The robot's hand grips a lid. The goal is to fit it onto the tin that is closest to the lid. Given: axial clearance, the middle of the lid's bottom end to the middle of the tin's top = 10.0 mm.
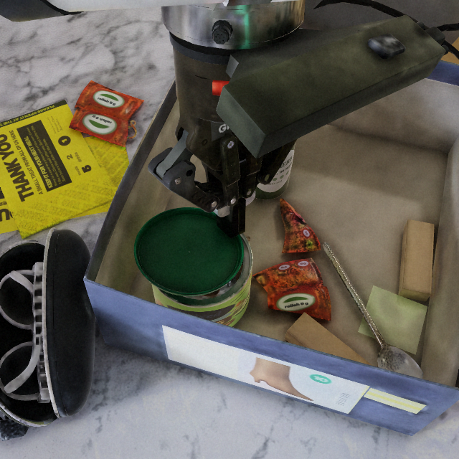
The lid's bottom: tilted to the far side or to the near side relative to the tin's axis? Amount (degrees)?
7 deg to the near side

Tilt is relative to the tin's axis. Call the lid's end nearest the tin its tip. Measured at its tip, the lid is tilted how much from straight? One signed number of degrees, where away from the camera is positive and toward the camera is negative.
-7°

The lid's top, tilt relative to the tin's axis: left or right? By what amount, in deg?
5 deg right

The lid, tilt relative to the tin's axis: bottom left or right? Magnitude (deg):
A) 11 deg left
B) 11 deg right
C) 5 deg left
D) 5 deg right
C
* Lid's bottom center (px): (189, 252)
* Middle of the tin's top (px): (200, 258)
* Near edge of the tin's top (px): (203, 306)
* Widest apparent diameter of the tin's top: 106 px
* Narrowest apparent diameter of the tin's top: 92 px
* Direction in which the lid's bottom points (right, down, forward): [-0.09, 0.63, 0.77]
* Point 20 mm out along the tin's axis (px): (199, 246)
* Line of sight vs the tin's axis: 29 deg
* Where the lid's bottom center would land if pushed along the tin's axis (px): (189, 258)
